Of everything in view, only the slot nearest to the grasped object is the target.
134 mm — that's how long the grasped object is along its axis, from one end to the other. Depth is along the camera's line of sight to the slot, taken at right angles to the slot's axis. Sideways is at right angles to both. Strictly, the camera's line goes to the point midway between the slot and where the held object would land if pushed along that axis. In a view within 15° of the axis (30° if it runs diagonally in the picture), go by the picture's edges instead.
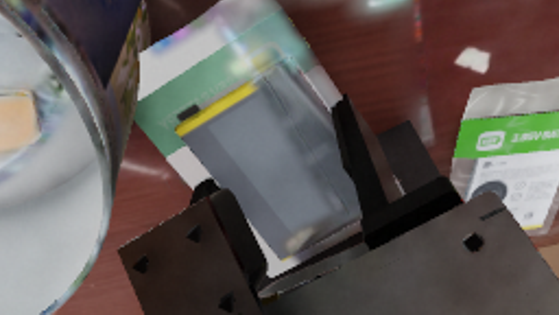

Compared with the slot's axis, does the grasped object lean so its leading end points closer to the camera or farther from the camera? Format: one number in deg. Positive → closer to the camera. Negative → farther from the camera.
15
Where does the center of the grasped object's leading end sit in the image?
(341, 242)
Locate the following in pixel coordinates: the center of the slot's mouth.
(333, 262)
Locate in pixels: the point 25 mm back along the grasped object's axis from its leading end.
(313, 206)
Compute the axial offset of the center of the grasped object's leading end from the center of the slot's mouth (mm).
6.3
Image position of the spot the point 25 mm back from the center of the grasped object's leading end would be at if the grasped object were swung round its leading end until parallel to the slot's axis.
(319, 215)
